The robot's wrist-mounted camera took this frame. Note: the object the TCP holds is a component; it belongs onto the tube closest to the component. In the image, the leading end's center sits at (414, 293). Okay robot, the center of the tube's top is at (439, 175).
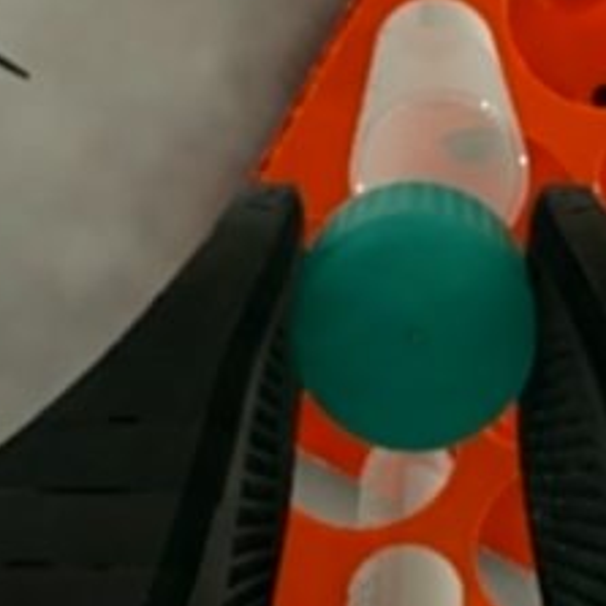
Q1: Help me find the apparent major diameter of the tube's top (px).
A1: 179 px
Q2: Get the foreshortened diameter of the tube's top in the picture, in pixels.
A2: 173 px
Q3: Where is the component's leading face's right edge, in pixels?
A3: (531, 294)
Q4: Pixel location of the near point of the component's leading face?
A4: (415, 179)
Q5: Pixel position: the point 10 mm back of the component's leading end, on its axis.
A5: (413, 333)
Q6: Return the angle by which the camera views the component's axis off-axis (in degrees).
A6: 19°
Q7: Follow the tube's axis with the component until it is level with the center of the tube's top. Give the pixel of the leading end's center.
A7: (415, 284)
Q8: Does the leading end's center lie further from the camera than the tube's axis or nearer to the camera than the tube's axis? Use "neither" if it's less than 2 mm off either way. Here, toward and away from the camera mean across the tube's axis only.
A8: further
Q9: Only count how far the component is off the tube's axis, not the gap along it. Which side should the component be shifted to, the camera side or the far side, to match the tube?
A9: The camera side, 10.5 mm.
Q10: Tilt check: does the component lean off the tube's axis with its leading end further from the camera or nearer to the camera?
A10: further
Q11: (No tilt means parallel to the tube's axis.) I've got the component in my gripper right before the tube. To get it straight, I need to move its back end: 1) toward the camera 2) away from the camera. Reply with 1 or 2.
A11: 2
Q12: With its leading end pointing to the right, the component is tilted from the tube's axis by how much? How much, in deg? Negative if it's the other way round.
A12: 0
